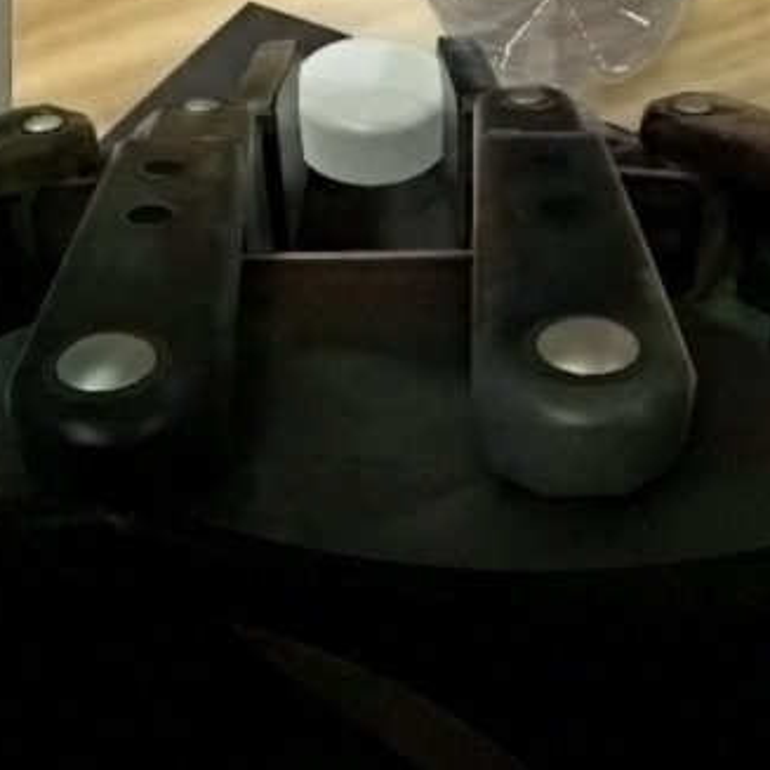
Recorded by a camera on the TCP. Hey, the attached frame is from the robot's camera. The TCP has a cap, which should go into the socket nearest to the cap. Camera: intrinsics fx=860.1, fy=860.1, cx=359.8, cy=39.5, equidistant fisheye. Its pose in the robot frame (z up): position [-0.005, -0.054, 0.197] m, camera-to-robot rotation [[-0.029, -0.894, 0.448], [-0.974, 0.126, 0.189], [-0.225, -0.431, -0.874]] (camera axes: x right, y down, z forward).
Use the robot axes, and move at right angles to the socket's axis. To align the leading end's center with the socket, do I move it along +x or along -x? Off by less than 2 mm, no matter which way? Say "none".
+x
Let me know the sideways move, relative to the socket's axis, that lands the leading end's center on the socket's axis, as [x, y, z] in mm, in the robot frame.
[6.6, -2.4, -4.9]
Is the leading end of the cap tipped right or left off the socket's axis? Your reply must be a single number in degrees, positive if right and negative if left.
10
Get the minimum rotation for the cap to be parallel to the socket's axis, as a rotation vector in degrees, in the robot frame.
[8, 1, -5]
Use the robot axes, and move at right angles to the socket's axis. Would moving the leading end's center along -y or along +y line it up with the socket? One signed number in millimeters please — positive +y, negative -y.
-2
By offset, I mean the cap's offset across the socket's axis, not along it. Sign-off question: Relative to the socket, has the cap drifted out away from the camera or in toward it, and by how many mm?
In toward the camera, 8 mm
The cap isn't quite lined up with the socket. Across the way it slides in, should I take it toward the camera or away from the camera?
away
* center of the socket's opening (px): (379, 166)
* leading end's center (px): (373, 132)
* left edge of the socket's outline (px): (308, 153)
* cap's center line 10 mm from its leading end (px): (370, 83)
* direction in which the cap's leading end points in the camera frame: [0.04, 0.83, 0.55]
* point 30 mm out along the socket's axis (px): (405, 28)
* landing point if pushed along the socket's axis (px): (361, 195)
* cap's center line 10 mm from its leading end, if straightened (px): (381, 83)
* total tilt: 10 degrees
